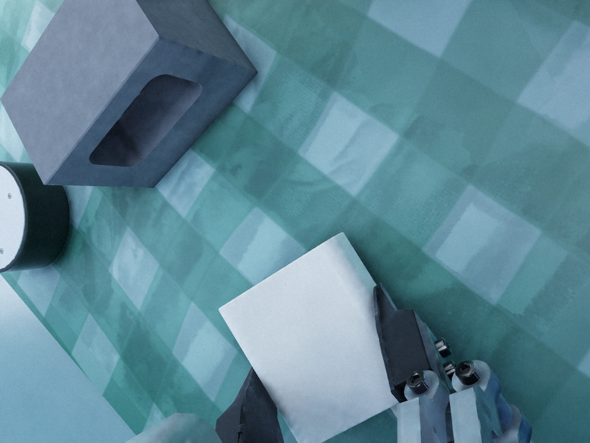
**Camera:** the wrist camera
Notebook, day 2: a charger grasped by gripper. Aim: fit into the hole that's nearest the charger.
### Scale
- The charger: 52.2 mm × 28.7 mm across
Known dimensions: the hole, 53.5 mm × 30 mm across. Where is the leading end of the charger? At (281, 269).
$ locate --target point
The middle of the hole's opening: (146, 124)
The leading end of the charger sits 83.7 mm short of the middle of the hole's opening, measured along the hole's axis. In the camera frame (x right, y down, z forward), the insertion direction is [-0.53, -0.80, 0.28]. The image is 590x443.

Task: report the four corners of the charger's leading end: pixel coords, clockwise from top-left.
(212, 312), (331, 237), (345, 229), (240, 295)

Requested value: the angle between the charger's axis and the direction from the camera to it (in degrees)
89°

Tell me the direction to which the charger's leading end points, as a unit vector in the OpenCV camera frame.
[-0.53, -0.85, 0.08]

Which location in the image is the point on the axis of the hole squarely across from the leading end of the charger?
(247, 291)

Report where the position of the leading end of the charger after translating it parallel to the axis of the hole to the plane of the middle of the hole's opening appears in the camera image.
(177, 105)

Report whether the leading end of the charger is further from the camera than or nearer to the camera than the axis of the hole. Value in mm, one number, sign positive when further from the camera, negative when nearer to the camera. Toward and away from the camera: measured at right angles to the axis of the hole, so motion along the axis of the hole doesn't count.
-0.6

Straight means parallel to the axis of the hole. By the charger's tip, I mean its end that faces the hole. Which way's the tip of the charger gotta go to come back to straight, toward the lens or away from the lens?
Away

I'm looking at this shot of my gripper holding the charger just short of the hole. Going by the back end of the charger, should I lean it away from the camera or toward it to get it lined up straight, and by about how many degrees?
Toward the camera, 12°

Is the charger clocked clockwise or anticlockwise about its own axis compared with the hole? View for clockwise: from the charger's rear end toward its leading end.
Clockwise

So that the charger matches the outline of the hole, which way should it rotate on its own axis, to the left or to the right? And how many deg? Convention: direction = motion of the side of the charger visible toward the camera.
Left, 11°

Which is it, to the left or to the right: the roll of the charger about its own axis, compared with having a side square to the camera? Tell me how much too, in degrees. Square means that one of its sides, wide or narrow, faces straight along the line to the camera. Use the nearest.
Left, 19°
